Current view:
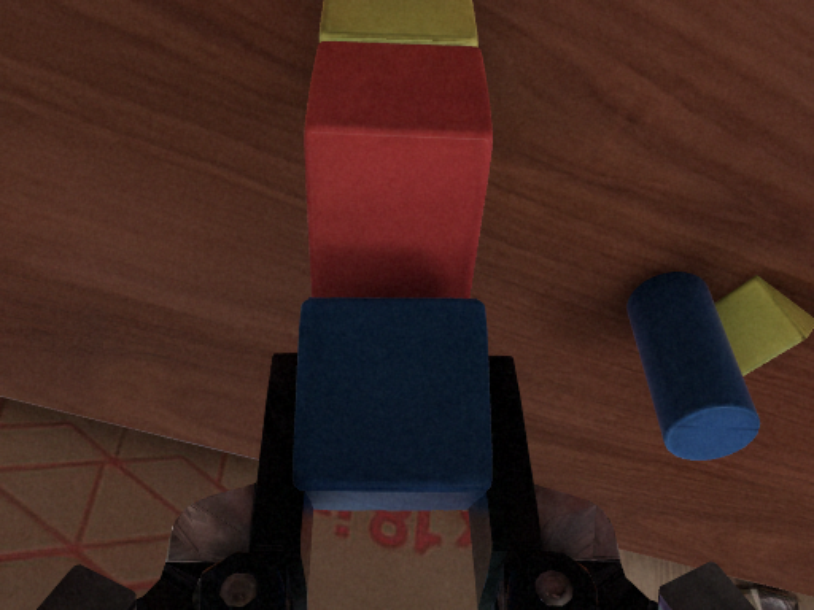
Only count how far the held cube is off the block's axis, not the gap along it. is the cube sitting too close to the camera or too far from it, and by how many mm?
too far from the camera, 4.3 mm
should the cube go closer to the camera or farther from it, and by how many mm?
closer to the camera, 4.3 mm
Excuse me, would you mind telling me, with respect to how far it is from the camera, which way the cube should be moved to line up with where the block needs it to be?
Nearer the camera
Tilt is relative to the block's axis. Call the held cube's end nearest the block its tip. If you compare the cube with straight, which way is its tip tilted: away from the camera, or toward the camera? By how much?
Toward the camera, 24.3 degrees
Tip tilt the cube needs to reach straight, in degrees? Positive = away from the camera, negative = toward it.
+24.3°
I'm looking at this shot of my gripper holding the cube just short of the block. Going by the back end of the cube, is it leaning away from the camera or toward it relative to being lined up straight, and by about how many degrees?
Away from the camera, 24.3°
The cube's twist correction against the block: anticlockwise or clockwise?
The twist correction is clockwise.
